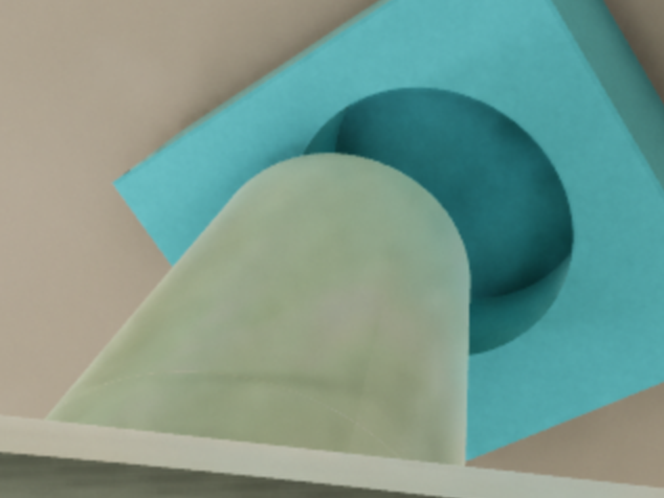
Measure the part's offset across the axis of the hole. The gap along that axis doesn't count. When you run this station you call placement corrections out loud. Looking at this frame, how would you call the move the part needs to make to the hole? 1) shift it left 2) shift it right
2
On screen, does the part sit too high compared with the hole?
No
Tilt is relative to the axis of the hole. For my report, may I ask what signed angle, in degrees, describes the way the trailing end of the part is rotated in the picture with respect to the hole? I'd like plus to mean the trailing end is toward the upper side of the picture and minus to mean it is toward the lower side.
-2°
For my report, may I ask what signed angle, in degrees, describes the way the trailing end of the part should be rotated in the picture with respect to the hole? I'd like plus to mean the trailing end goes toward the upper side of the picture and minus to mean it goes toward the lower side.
+2°
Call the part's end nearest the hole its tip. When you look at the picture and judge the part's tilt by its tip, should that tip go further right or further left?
The tip should go further right.
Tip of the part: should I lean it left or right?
Right.
